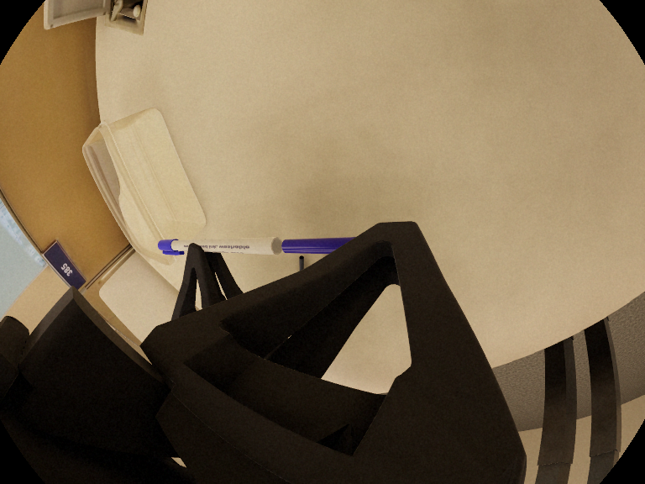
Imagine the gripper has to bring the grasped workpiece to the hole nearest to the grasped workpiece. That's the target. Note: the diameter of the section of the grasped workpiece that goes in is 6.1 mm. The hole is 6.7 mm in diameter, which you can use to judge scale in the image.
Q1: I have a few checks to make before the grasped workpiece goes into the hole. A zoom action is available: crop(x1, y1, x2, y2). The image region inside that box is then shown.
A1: crop(230, 200, 350, 320)
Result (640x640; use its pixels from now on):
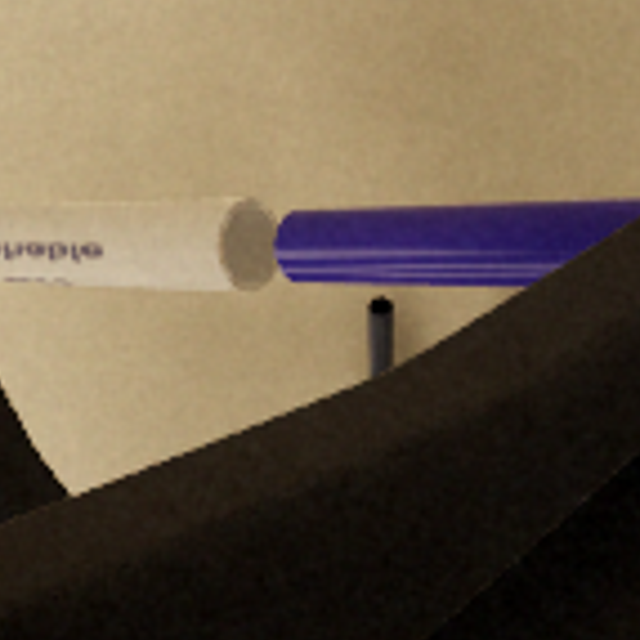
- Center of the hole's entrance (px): [250, 245]
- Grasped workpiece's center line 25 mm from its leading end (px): [565, 243]
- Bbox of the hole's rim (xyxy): [223, 206, 276, 283]
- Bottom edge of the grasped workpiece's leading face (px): [299, 283]
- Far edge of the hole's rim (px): [276, 245]
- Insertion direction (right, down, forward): [-0.83, 0.01, 0.56]
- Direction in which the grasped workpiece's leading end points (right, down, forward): [-0.83, 0.02, 0.55]
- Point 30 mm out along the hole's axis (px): [543, 246]
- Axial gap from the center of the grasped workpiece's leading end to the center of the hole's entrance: 8.9 mm
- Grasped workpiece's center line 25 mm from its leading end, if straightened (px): [565, 247]
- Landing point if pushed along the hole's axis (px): [222, 245]
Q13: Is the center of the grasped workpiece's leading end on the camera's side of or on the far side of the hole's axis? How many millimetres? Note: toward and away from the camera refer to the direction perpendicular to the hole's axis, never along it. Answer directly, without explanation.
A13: Camera's side, 3.5 mm
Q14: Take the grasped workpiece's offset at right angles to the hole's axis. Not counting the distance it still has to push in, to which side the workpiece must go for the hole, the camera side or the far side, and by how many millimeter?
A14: To the far side, 3.5 mm.
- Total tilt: 1 degree
